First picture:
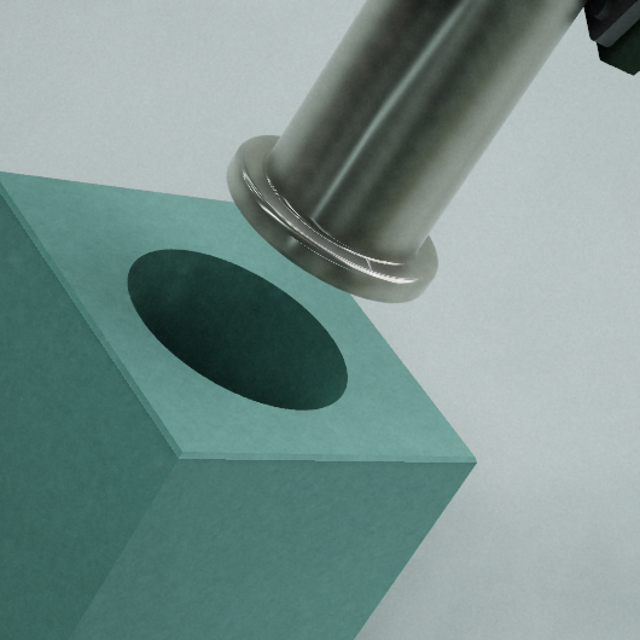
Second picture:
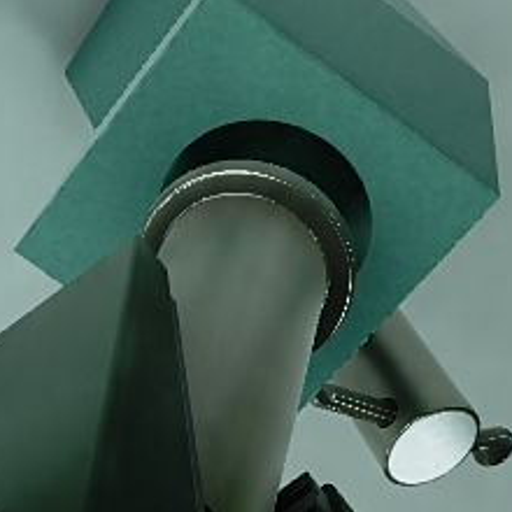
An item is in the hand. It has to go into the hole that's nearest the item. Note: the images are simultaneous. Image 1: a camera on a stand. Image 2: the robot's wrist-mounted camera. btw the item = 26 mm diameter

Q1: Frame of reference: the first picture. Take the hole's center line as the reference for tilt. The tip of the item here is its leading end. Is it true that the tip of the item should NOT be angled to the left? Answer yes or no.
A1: yes
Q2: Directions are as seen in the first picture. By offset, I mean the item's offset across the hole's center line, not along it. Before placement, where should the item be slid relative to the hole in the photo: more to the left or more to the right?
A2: It should be slid more to the left.
